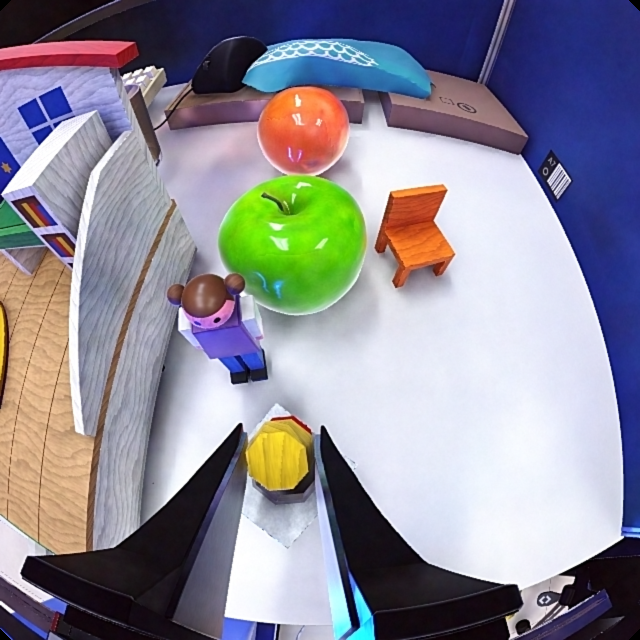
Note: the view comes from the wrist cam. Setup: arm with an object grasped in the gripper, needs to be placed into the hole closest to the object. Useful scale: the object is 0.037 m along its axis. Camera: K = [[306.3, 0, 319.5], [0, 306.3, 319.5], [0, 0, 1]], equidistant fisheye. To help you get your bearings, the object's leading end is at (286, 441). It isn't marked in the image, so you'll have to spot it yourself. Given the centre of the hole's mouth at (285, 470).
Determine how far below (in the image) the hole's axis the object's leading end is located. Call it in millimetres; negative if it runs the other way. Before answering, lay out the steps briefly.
Leading end at (286, 441), hole at (285, 470)
Gap along the axis ≈ 4.8 mm
Pushed straight in, it lands at (287, 441)
Its miss has a component of 29.0 px toward the top of the picture
Scale that way ≈ 2.27 px/mm
Offset = 29.0 / 2.27 = 12.8 mm
Answer: -12.8
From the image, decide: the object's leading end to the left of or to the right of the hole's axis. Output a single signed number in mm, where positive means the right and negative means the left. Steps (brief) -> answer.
Leading end at (286, 441), hole at (285, 470)
Gap along the axis ≈ 4.8 mm
Pushed straight in, it lands at (287, 441)
Its miss has a component of 1.6 px to the right
Scale that way ≈ 2.34 px/mm
Offset = 1.6 / 2.34 = 0.7 mm
Answer: 0.7
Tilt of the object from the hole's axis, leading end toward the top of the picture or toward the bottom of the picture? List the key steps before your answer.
Leading end at (286, 441)
30 mm back along its center line: (279, 456)
If it were straight, that would be at (279, 438)
The difference has a component of 18.4 px toward the bottom of the picture
At about 3.05 px/mm, that's 18.4 / 3.05 = 6.0 mm
Its rear end leans asin(6.0 / 30) = 12° that way, so its leading end points toward the top of the picture
Answer: up
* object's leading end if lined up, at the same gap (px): (284, 471)
